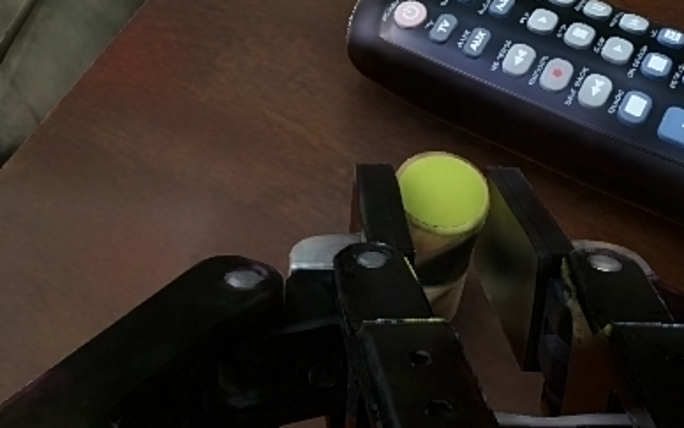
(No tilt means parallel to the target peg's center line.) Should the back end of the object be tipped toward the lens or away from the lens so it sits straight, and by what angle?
Away from the lens, 5°
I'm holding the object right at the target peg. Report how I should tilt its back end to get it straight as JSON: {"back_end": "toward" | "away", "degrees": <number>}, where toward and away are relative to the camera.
{"back_end": "away", "degrees": 5}
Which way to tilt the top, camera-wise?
Away from the camera.
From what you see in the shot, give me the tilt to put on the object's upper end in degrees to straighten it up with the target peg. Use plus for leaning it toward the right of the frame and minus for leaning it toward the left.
-3°
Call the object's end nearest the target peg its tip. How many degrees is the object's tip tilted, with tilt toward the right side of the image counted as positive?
-3°
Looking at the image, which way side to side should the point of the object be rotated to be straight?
Right
